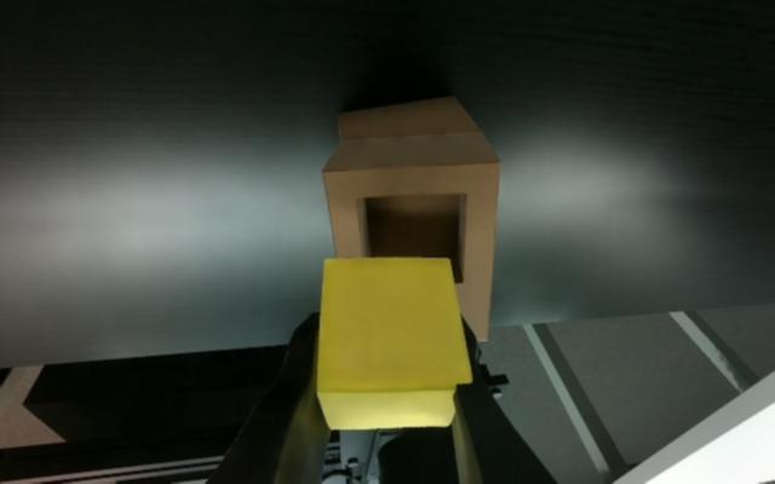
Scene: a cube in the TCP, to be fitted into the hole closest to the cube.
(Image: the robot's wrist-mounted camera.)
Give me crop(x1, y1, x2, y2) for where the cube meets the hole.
crop(290, 144, 630, 484)
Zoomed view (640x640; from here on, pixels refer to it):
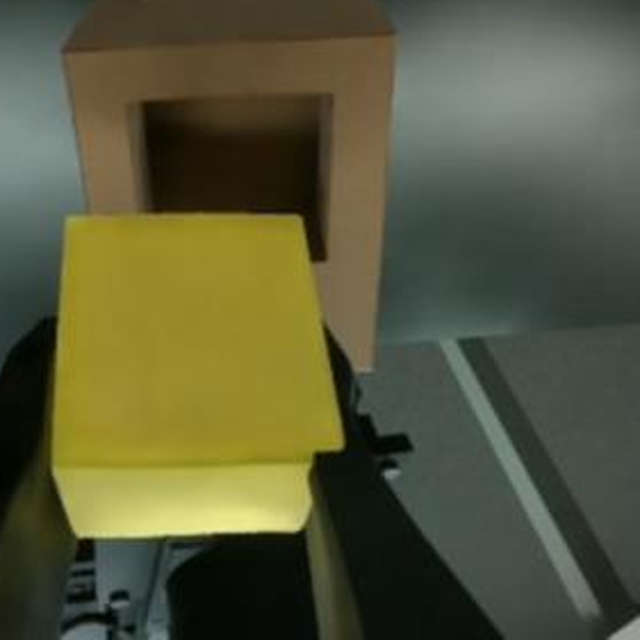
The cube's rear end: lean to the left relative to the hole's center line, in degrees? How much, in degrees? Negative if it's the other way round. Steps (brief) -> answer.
Leading end at (181, 273)
30 mm back along its center line: (186, 465)
If it were straight, that would be at (166, 418)
The difference has a component of 21.4 px to the right
At about 7.69 px/mm, that's 21.4 / 7.69 = 2.8 mm
Its rear end leans asin(2.8 / 30) = 5° that way, so its leading end points to the left
Answer: -5
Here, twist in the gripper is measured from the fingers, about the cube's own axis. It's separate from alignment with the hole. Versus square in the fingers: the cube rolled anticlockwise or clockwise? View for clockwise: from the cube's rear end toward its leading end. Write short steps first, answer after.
Across its leading end, its midline runs from (74, 274) to (287, 273)
Square in the fingers, that would run from (76, 279) to (288, 268)
So it's rolled about 5° clockwise
Answer: Clockwise
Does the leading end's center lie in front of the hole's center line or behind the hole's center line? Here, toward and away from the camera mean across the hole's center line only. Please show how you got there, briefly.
Leading end at (181, 273), hole at (231, 186)
Gap along the axis ≈ 27.7 mm
Pushed straight in, it lands at (191, 188)
Its miss has a component of 4.4 px away from the viewer
Scale that way ≈ 4.46 px/mm
Offset = 4.4 / 4.46 = 1.0 mm
Answer: Behind
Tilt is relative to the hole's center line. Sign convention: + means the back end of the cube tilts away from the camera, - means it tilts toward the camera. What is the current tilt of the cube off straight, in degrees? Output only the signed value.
+22
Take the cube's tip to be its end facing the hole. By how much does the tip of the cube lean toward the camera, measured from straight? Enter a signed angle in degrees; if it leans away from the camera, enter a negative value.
22°
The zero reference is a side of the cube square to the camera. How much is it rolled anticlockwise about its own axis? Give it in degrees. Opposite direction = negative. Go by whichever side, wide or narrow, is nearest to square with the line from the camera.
-2
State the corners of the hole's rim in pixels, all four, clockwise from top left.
(122, 100), (334, 90), (329, 262), (143, 267)
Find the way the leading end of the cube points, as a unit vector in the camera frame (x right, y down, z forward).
[-0.02, -0.78, 0.62]
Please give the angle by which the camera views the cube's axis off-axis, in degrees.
59
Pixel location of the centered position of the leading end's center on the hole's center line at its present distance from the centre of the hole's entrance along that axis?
(230, 271)
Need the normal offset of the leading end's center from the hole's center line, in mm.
7.9
